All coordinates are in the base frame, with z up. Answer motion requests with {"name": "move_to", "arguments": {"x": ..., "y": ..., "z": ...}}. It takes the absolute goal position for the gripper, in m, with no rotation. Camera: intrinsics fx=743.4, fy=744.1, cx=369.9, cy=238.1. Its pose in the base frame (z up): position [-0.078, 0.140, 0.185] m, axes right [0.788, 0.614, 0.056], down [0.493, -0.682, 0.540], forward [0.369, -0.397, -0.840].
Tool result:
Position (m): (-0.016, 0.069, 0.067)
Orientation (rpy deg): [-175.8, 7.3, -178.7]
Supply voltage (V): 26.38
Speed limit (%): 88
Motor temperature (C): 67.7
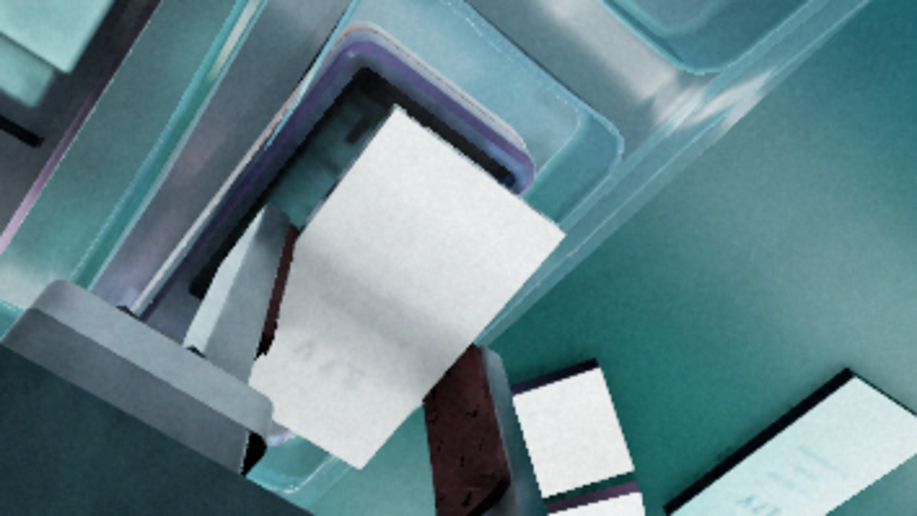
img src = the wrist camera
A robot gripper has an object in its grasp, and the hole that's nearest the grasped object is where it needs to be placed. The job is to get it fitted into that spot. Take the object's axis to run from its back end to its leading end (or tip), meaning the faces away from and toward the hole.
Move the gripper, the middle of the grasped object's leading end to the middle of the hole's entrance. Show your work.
Now at (-0.016, 0.069, 0.067)
Move by (-0.005, -0.003, -0.022)
x: -0.016 - 0.005 = -0.021
y: 0.069 - 0.003 = 0.066
z: 0.067 - 0.022 = 0.045
Answer: {"name": "move_to", "arguments": {"x": -0.021, "y": 0.066, "z": 0.045}}

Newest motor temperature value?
67.7 C

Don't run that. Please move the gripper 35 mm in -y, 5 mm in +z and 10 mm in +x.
{"name": "move_to", "arguments": {"x": -0.006, "y": 0.034, "z": 0.072}}
